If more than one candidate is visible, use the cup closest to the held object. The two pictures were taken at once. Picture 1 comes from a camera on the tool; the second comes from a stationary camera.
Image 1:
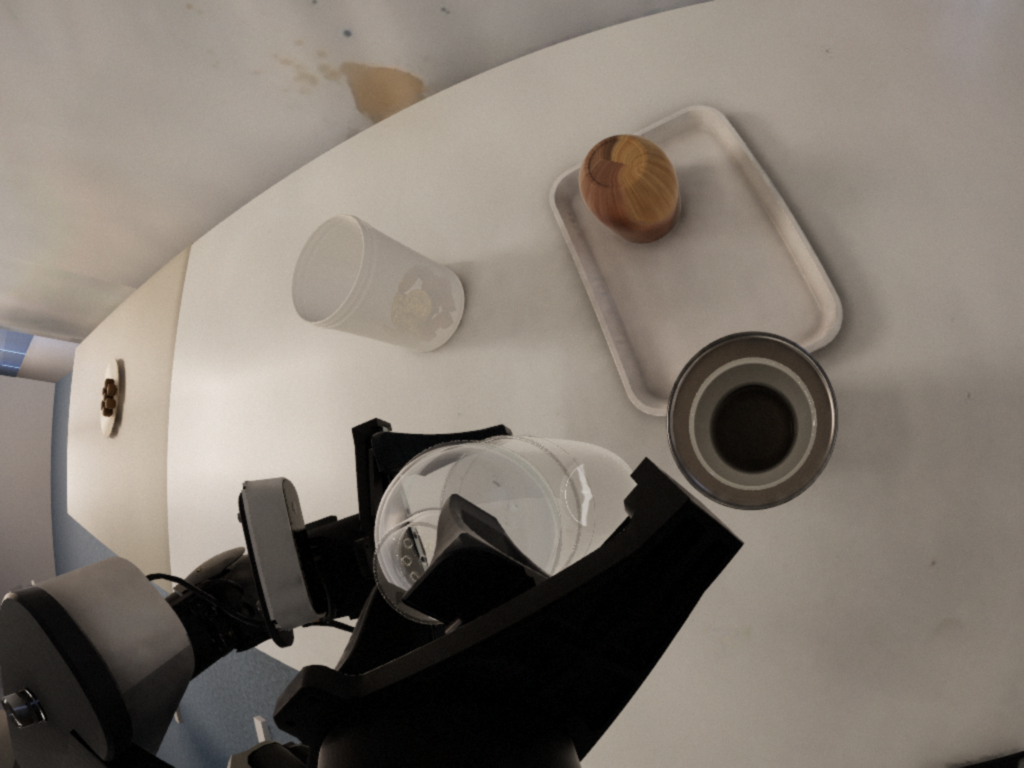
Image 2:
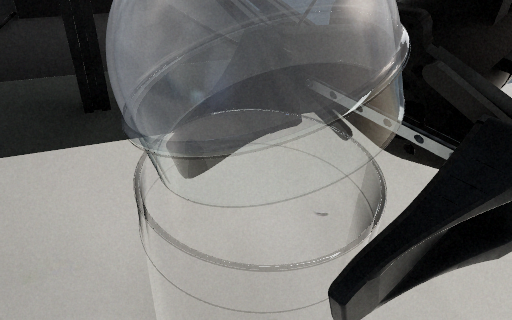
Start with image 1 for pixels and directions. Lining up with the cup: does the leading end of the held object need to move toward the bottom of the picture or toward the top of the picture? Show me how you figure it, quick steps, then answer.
Leading end at (479, 523), cup at (504, 516)
Gap along the axis ≈ 18.9 mm
Pushed straight in, it lands at (498, 518)
Its miss has a component of 1.3 px toward the bottom of the picture
Scale that way ≈ 1.88 px/mm
Offset = 1.3 / 1.88 = 0.7 mm
So: Up
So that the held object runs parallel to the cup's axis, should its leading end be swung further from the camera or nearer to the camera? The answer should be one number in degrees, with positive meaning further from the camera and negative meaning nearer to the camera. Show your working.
Leading end at (479, 523)
10 mm back along its center line: (473, 528)
If it were straight, that would be at (467, 525)
The difference has a component of 4.5 px nearer to the camera
At about 1.71 px/mm, that's 4.5 / 1.71 = 2.6 mm
Its tail end leans asin(2.6 / 10) = 15° that way, so its leading end points further from the camera
So: -15
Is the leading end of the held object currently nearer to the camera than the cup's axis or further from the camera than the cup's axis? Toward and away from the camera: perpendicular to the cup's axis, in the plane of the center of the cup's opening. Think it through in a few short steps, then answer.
Image 1: leading end at (479, 523), cup at (504, 516)
Image 2: leading end at (273, 119), cup at (260, 170)
Let g be the gap along the axis, d the offset away from image 1's camera, and s the offset downward in image 1
s ≈ 0.7 mm
In image 1 it looks 13.2 mm out along the axis: 0.51 g + 0.86 d = 13.2
In image 2 it looks 16.6 mm out along the axis: 0.79 g + 0.36 d + 0.5 s = 16.6
Solving: g = 18.6 mm, d = 4.3 mm
So: Further
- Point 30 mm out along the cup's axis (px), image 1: (473, 522)
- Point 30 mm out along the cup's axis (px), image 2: (266, 92)
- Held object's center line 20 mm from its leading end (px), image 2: (256, 64)
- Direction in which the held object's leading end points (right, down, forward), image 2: [0.28, 0.78, 0.56]
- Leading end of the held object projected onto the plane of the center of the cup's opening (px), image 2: (269, 165)
